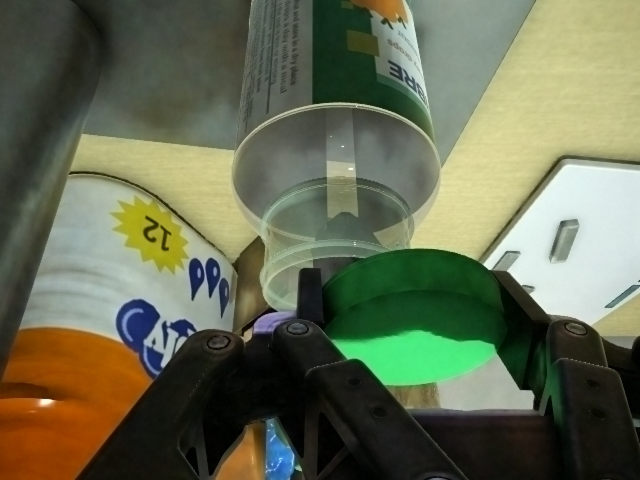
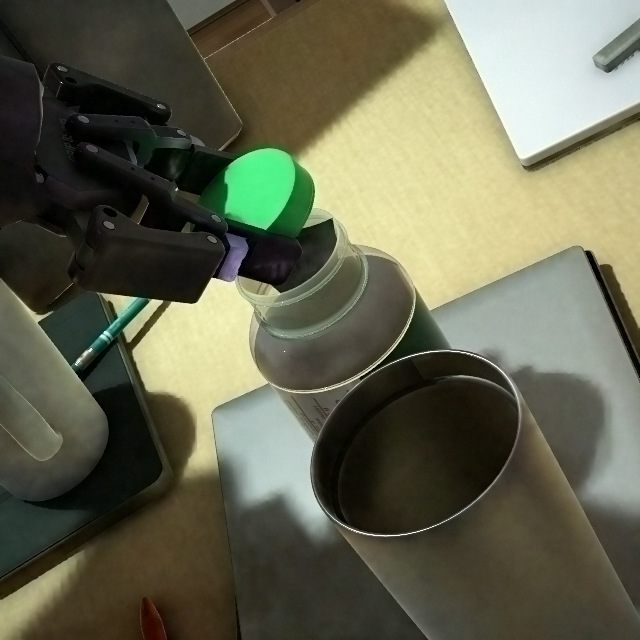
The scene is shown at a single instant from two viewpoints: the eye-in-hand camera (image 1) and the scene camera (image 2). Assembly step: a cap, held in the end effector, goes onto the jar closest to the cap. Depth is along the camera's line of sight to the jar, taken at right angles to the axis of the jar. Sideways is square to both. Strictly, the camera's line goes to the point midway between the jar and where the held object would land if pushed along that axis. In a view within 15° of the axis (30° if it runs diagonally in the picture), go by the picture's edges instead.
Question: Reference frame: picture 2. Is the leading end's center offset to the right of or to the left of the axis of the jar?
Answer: Left
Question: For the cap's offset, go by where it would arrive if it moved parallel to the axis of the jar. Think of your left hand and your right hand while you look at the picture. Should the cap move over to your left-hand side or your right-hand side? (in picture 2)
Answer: It should move over to the right-hand side.
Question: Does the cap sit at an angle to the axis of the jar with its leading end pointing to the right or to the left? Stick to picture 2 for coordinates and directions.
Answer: Right
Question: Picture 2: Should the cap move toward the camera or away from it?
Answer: toward
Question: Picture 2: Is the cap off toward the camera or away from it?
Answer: away
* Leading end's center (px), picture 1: (406, 307)
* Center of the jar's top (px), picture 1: (338, 294)
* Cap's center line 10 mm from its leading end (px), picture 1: (409, 334)
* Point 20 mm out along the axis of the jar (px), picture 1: (340, 351)
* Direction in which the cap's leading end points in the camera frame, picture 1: [0.00, -0.74, 0.67]
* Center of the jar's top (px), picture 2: (285, 251)
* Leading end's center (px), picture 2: (259, 218)
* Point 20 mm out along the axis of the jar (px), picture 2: (265, 220)
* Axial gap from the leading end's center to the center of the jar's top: 6.7 mm
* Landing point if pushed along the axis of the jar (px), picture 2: (266, 228)
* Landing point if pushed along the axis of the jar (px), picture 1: (404, 289)
